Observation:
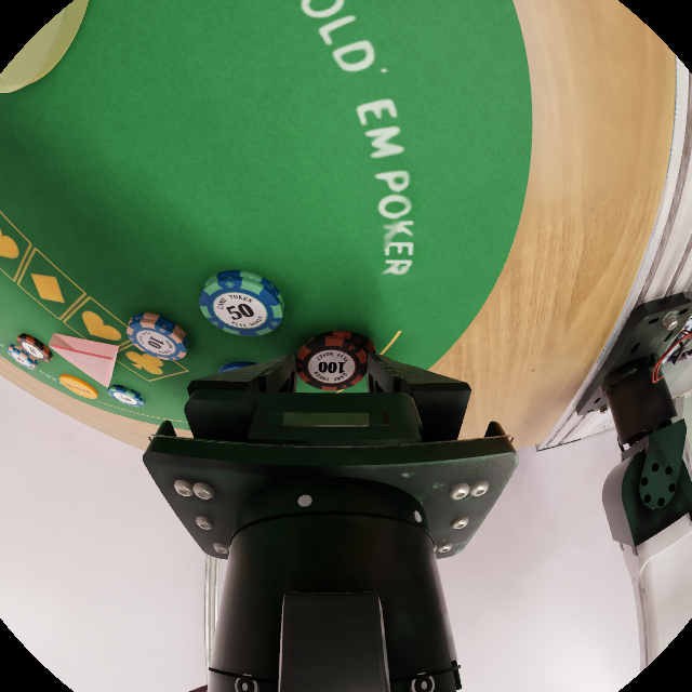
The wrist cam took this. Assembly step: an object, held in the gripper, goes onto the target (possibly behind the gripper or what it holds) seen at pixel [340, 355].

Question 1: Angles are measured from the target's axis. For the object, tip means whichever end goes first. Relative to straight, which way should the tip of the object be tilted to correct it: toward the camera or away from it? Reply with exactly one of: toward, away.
toward

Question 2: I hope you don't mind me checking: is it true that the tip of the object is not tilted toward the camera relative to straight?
Yes

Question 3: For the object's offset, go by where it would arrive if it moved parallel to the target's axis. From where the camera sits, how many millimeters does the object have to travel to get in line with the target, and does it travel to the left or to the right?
4.7 mm, to the right
